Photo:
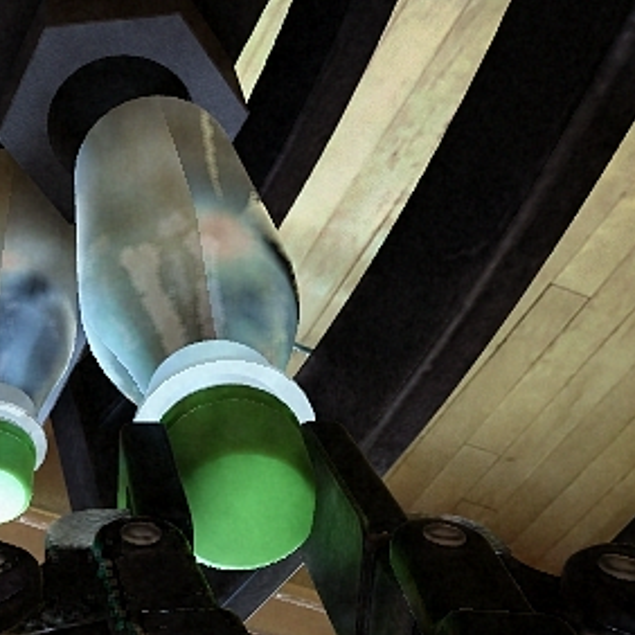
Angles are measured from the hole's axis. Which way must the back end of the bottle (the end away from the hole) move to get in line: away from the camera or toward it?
Away from the camera
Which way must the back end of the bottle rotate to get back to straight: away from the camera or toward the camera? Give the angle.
Away from the camera, 9.1°
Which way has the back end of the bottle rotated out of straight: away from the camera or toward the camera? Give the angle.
Toward the camera, 9.1°
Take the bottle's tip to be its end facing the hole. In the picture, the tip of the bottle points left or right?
left
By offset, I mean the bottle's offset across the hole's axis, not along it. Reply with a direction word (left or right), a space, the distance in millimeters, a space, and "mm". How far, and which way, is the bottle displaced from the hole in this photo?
right 9.1 mm
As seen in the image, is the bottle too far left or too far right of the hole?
Too far right
